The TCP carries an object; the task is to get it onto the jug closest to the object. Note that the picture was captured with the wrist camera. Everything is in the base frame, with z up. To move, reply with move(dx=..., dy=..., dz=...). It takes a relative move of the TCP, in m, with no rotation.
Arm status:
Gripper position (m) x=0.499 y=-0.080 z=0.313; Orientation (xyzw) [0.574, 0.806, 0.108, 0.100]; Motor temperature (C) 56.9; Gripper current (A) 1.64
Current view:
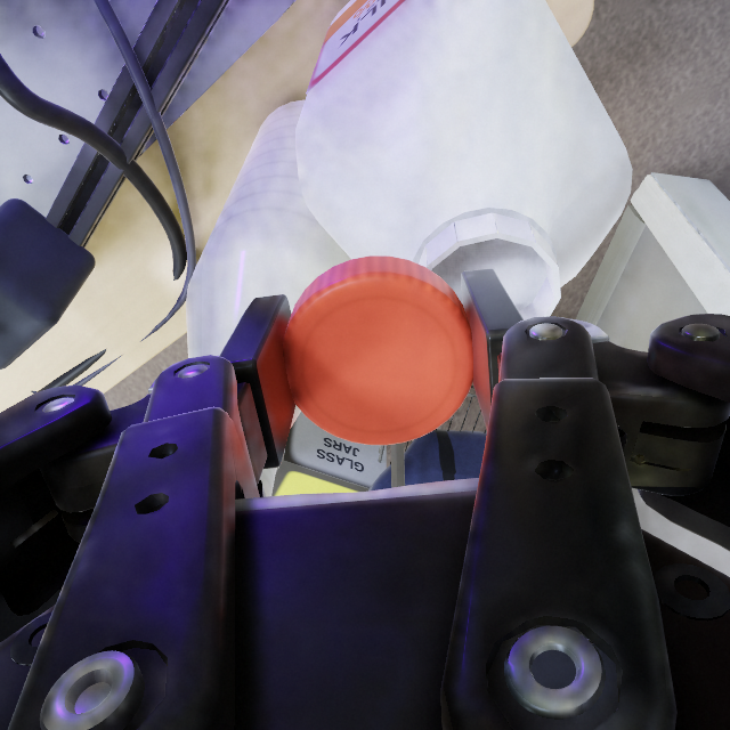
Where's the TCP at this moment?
x=0.499 y=-0.080 z=0.313
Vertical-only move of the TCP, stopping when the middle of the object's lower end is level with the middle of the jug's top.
move(dx=0.000, dy=0.000, dz=-0.015)
